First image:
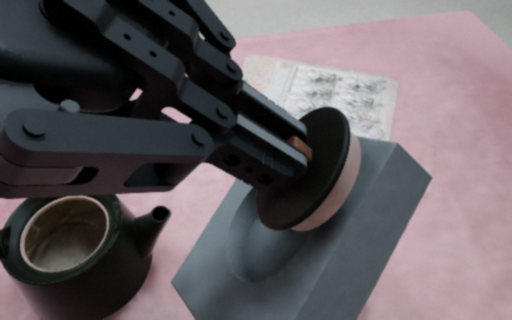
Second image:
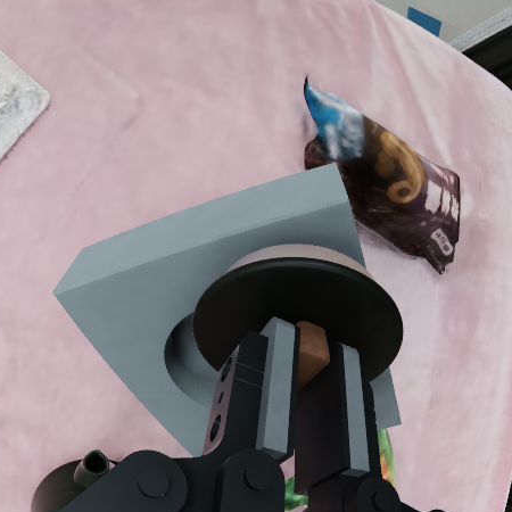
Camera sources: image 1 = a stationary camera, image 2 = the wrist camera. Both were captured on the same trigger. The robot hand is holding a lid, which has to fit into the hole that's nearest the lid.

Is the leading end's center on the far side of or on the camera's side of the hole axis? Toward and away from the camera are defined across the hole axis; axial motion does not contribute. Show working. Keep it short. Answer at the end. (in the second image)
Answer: The second image: leading end at [298, 309], hole at [249, 368]
The first image: leading end at [319, 179], hole at [268, 219]
Let g be the gap along the axis, d the offset away from the second image's camera, and s the offset to the right in the second image
s ≈ 16.3 mm
In the second image it looks -18.7 mm out along the axis: 0.75 g + 0.66 d - 0.05 s = -18.7
In the first image it looks -27.8 mm across the axis (down is positive): 0.95 d + 0.32 s = -27.8
Solving: g = 6.7 mm, d = -34.8 mm
Answer: camera's side
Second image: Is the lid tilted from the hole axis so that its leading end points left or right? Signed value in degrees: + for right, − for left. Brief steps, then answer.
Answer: Leading end at [298, 309]
10 mm back along its center line: [297, 334]
If it were straight, that would be at [300, 332]
The difference has a component of 2.5 px left
At about 3.46 px/mm, that's 2.5 / 3.46 = 0.7 mm
Its back end leans asin(0.7 / 10) = 4° that way, so its leading end points right
Answer: 4
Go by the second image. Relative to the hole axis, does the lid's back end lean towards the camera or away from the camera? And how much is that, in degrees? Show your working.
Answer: If it were straight, the lid would be seen about 40° from end-on
It's seen about 47° from end-on
Its back end leans 47 - 40 = 7° away from the camera, so its leading end points towards the camera
Answer: 7° away
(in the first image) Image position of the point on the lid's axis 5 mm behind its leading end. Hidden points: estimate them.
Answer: [310, 174]
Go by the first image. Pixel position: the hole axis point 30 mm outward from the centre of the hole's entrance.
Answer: [225, 191]
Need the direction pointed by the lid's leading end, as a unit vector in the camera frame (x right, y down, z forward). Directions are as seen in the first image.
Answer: [0.80, 0.46, 0.39]
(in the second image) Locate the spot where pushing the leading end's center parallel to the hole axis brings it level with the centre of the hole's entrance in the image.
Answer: [297, 295]
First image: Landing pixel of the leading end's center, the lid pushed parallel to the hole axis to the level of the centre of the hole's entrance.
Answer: [328, 186]
